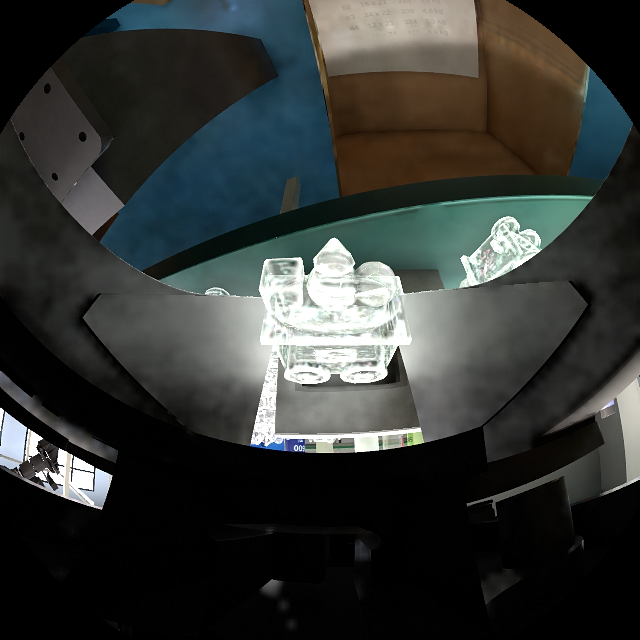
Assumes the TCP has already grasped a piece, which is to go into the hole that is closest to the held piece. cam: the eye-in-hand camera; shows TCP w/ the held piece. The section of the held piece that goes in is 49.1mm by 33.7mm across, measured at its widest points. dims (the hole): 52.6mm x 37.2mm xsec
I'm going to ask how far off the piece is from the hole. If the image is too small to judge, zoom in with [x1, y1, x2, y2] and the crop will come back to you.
[250, 200, 470, 420]
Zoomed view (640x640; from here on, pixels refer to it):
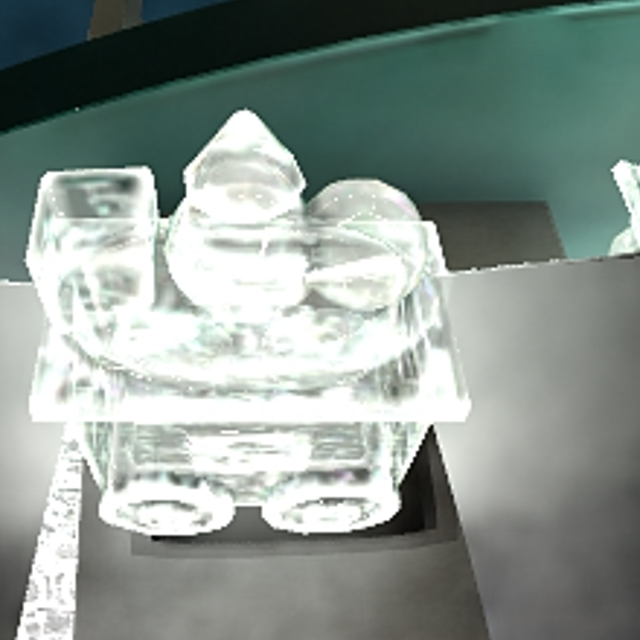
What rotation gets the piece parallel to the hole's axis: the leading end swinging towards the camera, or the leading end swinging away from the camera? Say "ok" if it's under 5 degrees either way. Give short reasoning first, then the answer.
If it were straight, the piece would be seen about 23° from end-on
It's seen about 24° from end-on
Its tail end leans 24 - 23 = 1° away from the camera, so its leading end points towards the camera
So: ok
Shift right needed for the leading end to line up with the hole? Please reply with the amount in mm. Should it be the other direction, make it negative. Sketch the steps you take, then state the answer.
Leading end at [248, 450], hole at [290, 447]
Gap along the axis ≈ 4.1 mm
Pushed straight in, it lands at [248, 459]
Its miss has a component of 41.7 px left
Scale that way ≈ 5.31 px/mm
Offset = 41.7 / 5.31 = 7.9 mm
So: 7.9
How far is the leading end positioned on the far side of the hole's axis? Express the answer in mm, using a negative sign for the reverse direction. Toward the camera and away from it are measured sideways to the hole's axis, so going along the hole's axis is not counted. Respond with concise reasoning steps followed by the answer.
Leading end at [248, 450], hole at [290, 447]
Gap along the axis ≈ 4.1 mm
Pushed straight in, it lands at [248, 459]
Its miss has a component of 11.9 px towards the camera
Scale that way ≈ 4.9 px/mm
Offset = 11.9 / 4.9 = 2.4 mm
So: -2.4
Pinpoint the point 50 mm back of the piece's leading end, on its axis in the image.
[238, 285]
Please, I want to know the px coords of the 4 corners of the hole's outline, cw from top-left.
[154, 367], [413, 356], [439, 532], [150, 546]
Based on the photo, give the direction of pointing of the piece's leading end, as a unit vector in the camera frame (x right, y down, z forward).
[0.08, 0.53, 0.85]
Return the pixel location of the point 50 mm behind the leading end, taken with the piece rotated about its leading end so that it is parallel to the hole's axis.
[238, 293]
